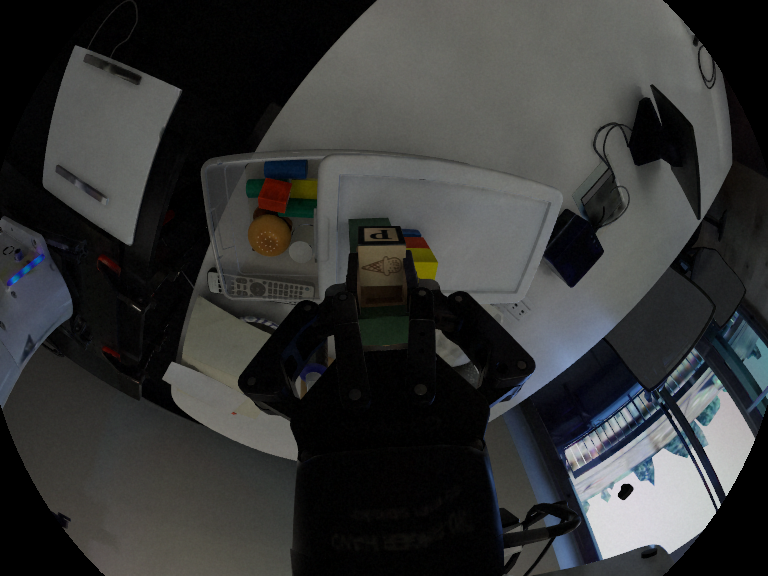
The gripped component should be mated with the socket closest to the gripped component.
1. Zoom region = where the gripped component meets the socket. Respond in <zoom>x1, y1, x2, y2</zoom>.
<zoom>320, 220, 440, 340</zoom>
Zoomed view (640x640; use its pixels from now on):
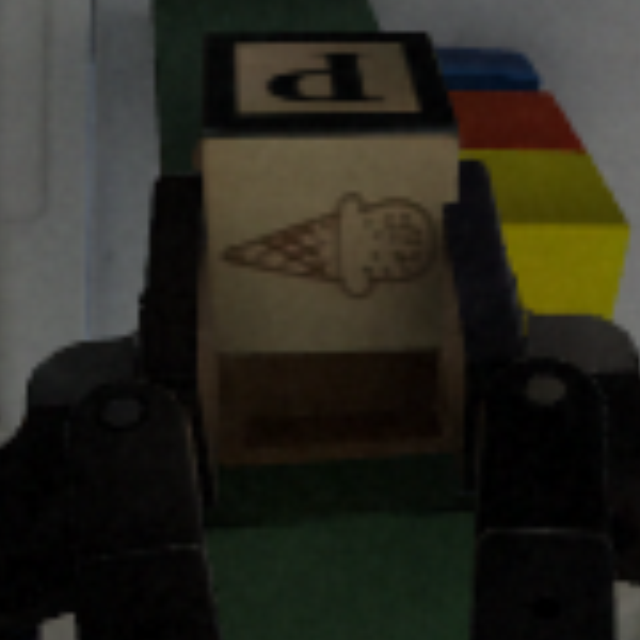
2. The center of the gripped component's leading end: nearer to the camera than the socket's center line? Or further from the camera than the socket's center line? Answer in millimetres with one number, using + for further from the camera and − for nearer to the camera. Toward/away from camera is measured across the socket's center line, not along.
-0.2
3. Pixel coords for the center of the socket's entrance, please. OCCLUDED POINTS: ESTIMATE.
[350, 372]
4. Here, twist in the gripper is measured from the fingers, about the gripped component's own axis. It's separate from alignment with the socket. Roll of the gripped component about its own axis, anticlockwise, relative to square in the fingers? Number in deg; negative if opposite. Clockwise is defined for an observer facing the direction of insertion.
2
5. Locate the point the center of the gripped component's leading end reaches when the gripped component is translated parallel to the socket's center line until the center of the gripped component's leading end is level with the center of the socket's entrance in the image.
[320, 372]
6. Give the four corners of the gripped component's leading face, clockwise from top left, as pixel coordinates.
[209, 238], [421, 234], [447, 352], [208, 358]
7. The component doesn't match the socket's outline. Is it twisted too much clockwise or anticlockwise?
clockwise
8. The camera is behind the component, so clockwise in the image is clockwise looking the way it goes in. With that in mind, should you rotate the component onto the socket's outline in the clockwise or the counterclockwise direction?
Rotate it in the counterclockwise direction.
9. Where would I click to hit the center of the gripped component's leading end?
[322, 292]
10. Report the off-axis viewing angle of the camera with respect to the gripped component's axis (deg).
57°
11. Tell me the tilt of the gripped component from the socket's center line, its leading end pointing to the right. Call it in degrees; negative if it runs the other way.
0
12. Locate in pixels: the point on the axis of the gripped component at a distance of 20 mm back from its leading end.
[324, 156]
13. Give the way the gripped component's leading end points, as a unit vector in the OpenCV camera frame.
[-0.02, 0.81, 0.58]
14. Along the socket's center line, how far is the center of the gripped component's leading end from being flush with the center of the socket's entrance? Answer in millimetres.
13.0 mm
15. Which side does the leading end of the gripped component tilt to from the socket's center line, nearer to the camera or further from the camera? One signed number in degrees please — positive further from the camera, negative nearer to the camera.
0
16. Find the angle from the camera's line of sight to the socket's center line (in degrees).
54°
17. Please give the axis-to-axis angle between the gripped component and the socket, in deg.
0°
